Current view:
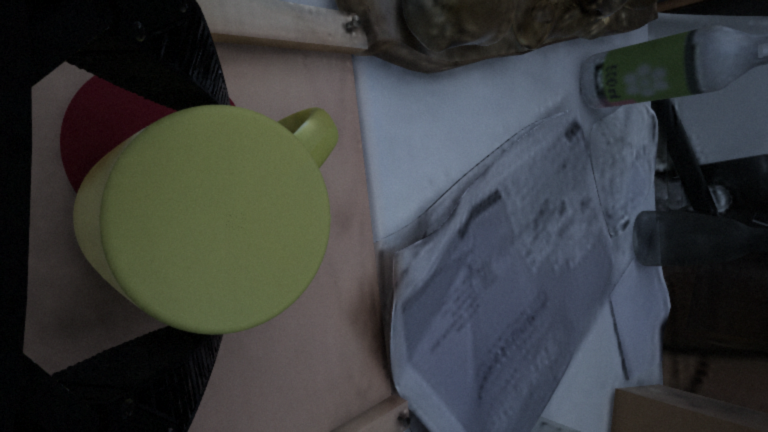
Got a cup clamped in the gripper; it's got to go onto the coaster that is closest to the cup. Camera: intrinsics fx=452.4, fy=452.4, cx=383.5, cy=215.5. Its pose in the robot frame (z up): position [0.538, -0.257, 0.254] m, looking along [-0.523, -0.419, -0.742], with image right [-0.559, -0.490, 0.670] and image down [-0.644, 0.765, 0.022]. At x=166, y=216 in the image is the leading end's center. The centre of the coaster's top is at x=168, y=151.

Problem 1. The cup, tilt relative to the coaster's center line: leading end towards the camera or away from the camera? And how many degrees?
3° away
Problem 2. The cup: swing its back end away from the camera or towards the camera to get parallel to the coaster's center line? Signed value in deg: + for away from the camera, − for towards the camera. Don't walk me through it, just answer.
3
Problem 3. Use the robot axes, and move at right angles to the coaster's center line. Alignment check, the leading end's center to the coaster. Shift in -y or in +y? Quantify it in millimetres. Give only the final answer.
27 mm -y
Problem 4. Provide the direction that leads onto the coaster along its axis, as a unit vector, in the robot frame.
[0.00, 0.00, -1.00]
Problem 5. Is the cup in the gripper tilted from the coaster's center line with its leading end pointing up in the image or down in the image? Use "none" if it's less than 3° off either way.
none
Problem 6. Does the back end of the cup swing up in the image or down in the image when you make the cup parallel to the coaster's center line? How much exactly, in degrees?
1° down
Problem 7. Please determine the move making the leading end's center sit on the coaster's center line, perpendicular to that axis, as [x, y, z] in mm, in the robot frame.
[20.2, -27.1, 0.0]
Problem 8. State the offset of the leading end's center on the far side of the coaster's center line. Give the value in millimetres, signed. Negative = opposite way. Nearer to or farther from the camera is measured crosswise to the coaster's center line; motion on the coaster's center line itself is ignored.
-7
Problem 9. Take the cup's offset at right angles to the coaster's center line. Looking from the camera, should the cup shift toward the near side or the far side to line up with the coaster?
Far side
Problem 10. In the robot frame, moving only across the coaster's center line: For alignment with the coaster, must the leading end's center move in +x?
yes
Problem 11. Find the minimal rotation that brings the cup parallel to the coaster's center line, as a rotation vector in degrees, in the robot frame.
[2, -3, 0]
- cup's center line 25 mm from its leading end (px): x=179, y=217
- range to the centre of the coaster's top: 26.1 cm
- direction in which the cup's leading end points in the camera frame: [-0.62, -0.02, 0.78]
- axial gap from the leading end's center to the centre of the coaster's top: 4 mm
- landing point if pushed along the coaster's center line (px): x=164, y=216
